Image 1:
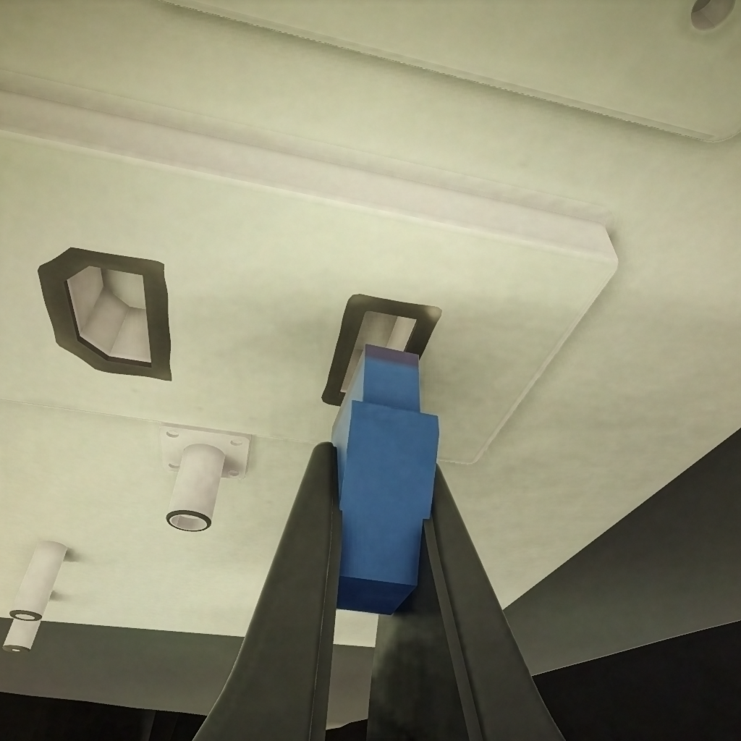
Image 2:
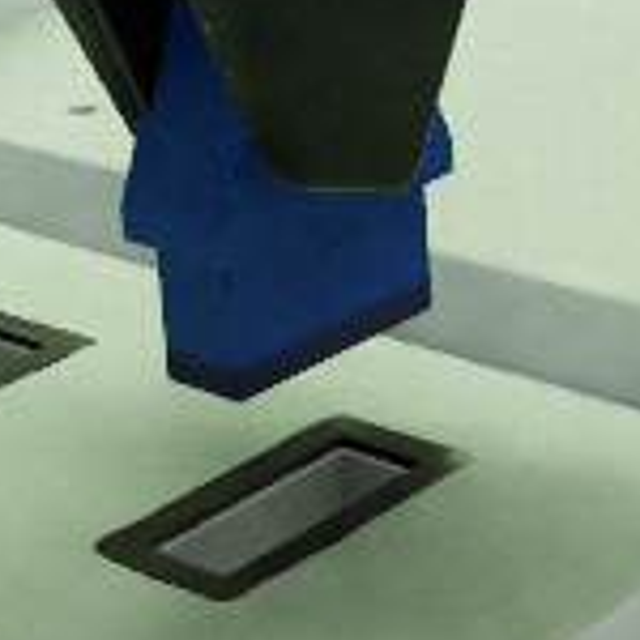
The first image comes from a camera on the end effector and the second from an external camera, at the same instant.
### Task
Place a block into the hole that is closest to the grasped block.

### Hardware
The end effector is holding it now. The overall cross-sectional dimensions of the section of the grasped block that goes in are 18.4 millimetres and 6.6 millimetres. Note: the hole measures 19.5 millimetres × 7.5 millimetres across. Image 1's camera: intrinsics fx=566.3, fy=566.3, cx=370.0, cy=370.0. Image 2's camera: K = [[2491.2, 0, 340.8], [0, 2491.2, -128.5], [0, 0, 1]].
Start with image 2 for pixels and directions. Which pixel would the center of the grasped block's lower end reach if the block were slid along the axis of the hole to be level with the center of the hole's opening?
(310, 473)

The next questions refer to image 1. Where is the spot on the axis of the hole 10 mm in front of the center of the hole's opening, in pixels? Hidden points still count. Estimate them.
(374, 417)

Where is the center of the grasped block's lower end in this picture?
(371, 394)

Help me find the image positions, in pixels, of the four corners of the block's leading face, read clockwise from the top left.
(365, 343), (419, 354), (376, 435), (331, 427)

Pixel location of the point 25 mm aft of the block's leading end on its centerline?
(364, 589)

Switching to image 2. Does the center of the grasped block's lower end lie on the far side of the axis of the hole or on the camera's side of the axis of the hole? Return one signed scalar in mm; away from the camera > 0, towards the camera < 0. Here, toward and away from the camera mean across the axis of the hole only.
3.8

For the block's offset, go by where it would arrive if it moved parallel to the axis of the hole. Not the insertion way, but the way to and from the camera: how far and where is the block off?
3.8 mm too far from the camera

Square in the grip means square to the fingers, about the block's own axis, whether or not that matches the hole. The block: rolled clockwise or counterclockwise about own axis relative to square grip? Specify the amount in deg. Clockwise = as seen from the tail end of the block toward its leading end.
clockwise, 2.3°

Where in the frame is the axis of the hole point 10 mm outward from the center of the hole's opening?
(277, 357)

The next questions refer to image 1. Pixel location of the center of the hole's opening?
(375, 361)

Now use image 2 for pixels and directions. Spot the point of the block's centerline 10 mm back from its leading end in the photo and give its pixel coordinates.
(292, 197)

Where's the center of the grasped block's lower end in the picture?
(303, 342)

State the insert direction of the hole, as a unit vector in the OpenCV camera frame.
[0.05, 0.98, 0.21]

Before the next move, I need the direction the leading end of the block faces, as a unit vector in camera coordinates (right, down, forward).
[0.07, 0.98, 0.21]

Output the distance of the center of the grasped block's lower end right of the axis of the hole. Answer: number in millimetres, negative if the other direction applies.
1.7

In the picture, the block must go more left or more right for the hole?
More left

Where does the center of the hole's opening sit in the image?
(286, 501)

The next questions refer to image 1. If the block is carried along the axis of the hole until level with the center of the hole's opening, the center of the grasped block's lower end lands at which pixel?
(372, 341)

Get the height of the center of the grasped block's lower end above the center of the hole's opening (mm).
9.3 mm

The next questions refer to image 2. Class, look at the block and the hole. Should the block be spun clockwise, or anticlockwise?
anticlockwise
